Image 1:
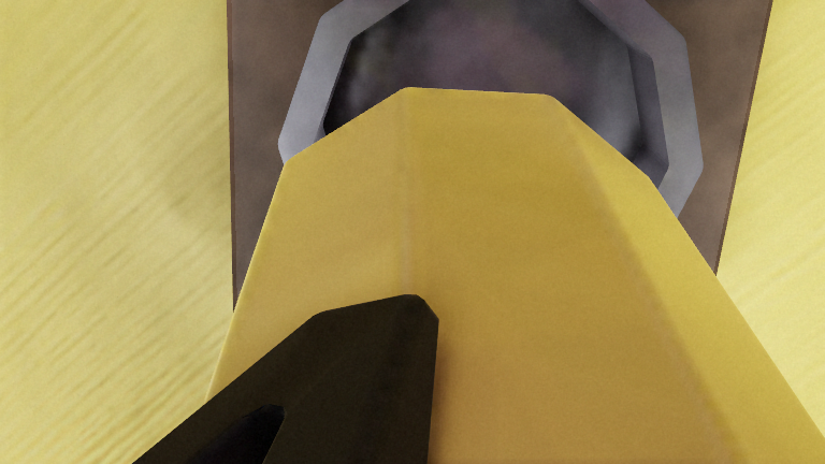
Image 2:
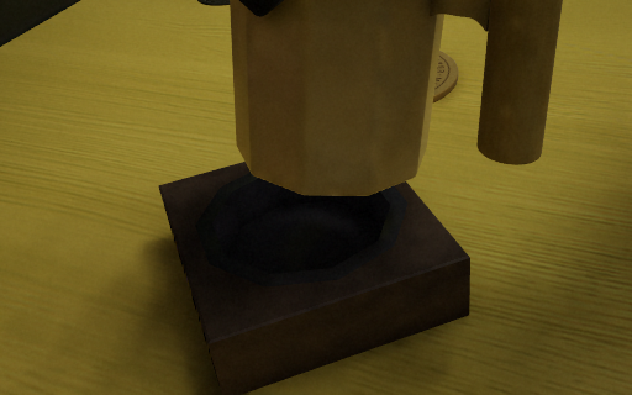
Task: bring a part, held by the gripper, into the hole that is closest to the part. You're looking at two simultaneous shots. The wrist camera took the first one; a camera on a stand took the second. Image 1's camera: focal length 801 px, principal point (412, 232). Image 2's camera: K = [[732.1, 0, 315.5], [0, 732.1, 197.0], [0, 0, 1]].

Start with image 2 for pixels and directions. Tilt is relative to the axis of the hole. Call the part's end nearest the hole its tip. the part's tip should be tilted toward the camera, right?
no
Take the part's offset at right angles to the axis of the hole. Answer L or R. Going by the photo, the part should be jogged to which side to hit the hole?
L
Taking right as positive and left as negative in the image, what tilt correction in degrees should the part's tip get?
8°
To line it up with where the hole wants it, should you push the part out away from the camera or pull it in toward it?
Push out
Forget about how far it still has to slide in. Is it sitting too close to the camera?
Yes
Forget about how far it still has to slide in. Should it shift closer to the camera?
No
